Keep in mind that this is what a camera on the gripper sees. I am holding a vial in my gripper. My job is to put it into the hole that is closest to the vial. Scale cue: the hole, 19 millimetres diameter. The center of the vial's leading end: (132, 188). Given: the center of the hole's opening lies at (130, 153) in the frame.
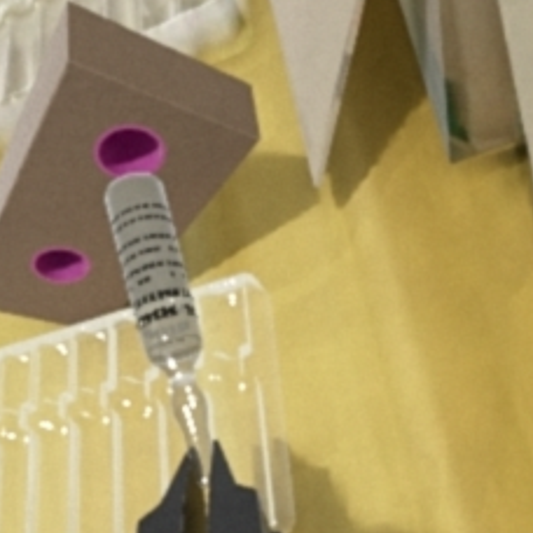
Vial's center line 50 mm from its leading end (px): (173, 342)
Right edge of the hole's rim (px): (162, 152)
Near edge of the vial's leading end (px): (132, 171)
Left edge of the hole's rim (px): (98, 154)
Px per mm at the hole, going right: 3.4
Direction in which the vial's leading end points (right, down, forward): [-0.25, -0.95, 0.17]
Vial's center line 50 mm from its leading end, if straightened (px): (142, 330)
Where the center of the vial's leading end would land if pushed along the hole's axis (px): (131, 168)
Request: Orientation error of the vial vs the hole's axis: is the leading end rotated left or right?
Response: Left
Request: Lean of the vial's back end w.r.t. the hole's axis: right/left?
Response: Right
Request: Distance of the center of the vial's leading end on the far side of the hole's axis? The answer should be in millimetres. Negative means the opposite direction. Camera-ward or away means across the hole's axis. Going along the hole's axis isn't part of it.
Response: 6.1
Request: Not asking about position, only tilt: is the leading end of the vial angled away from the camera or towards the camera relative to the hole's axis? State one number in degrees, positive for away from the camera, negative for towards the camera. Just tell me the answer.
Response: -13
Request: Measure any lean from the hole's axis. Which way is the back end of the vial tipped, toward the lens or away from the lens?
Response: Away from the lens
